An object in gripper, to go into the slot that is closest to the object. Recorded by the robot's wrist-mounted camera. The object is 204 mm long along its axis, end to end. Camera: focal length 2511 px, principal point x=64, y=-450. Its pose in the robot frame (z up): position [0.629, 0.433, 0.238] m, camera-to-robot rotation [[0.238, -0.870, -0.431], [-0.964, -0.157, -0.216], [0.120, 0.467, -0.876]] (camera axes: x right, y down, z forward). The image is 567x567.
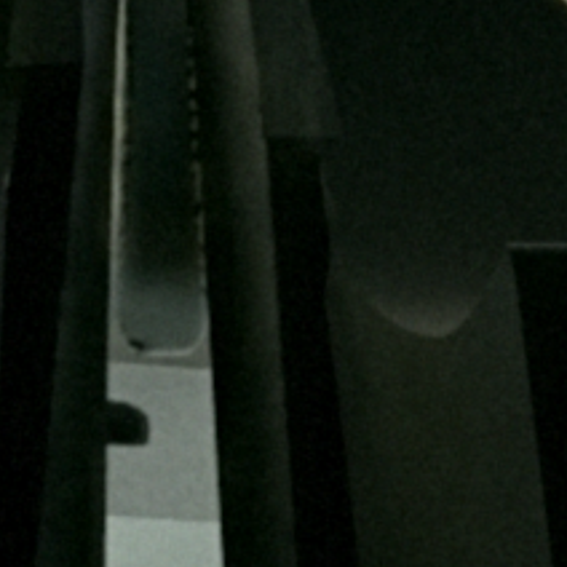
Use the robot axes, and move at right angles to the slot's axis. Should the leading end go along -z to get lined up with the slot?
no
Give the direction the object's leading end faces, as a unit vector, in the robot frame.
[-0.84, -0.30, -0.46]
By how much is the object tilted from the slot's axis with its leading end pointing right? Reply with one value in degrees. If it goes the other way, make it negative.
17
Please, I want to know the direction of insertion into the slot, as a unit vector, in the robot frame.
[-0.88, 0.00, -0.47]
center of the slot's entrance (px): x=94, y=420
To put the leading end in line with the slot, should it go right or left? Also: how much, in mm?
3.0 mm left
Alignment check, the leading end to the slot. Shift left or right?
left
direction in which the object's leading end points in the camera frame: [0.03, 0.56, 0.83]
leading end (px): x=162, y=350
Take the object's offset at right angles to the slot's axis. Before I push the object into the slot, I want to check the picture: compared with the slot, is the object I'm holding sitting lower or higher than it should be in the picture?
higher
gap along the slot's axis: 13.8 mm
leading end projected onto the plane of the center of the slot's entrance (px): x=121, y=390
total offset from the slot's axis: 4.4 mm
